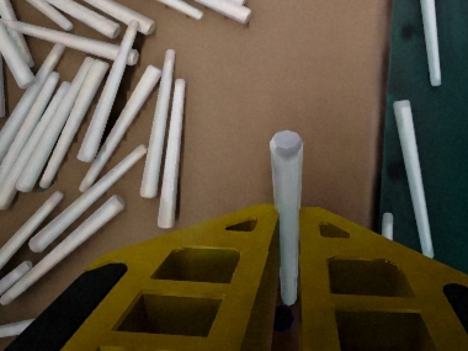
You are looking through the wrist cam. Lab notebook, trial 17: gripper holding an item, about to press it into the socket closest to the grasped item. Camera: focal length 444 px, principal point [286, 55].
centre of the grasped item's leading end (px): [289, 300]
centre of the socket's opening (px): [280, 318]
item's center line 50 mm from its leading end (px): [286, 145]
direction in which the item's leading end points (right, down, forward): [0.01, 0.84, 0.54]
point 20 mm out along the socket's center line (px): [278, 260]
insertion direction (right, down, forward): [0.02, 0.89, 0.46]
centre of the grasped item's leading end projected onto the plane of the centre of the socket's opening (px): [289, 302]
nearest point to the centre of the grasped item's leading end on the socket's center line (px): [280, 315]
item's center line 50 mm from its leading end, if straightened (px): [285, 129]
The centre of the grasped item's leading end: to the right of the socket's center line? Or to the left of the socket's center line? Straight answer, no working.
right
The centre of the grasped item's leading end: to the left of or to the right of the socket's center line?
right
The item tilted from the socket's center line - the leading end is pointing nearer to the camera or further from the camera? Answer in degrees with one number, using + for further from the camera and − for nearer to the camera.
5
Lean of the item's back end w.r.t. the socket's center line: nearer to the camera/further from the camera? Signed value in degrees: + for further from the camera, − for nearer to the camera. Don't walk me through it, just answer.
-5
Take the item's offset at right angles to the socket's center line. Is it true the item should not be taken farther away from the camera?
Yes
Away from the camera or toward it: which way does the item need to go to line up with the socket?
toward
